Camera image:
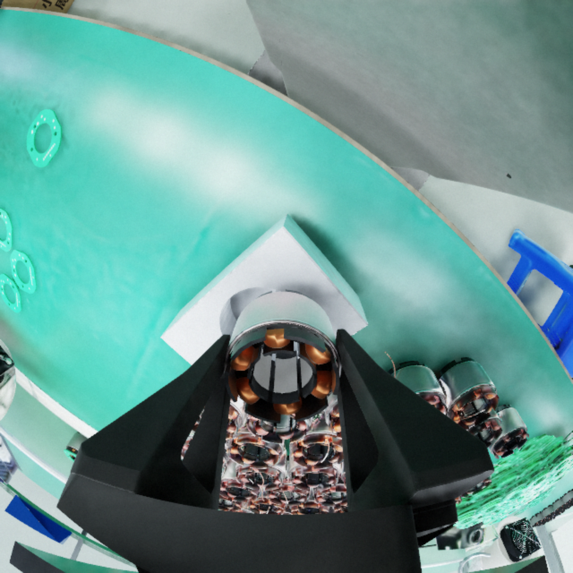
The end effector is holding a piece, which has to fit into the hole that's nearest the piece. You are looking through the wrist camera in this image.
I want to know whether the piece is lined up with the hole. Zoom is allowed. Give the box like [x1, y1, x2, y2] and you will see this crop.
[200, 240, 410, 450]
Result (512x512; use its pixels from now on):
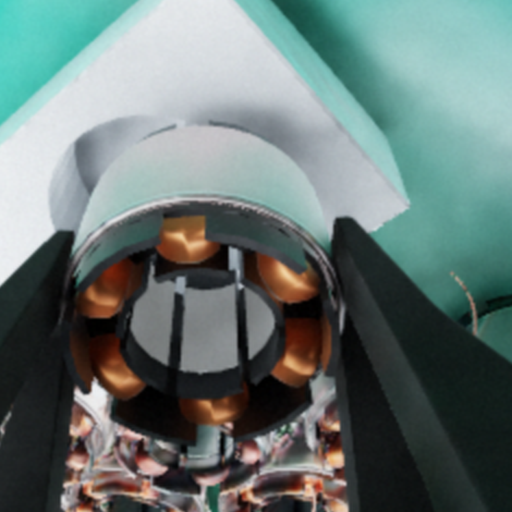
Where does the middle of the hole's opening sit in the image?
(153, 213)
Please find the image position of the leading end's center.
(204, 217)
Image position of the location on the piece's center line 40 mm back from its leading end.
(200, 348)
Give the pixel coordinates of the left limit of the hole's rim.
(48, 192)
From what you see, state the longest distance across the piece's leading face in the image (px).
207 px
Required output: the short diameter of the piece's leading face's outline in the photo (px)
181 px
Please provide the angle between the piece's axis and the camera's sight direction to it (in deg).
28.6°
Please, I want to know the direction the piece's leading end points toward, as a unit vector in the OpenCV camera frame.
[0.01, -0.34, 0.94]
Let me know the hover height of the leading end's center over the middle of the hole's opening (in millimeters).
9.5 mm
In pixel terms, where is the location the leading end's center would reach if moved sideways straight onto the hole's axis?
(147, 239)
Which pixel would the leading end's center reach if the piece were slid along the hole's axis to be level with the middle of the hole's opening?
(208, 192)
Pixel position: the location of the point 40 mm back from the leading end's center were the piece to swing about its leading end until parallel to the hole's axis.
(186, 364)
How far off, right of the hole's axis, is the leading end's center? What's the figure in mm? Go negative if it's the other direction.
10.3
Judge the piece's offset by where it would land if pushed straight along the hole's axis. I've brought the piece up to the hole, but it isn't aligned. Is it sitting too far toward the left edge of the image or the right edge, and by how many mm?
The right edge, 10.3 mm
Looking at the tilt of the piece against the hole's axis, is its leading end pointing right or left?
Left
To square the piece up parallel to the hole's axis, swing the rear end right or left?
Left
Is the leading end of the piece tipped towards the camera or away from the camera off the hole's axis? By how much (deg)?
Away, 5.2°
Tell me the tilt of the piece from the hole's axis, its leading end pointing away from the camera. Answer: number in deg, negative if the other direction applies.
5.2
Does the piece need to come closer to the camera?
No.
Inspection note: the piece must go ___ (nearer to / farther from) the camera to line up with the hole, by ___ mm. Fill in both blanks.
Farther from, 7.7 mm
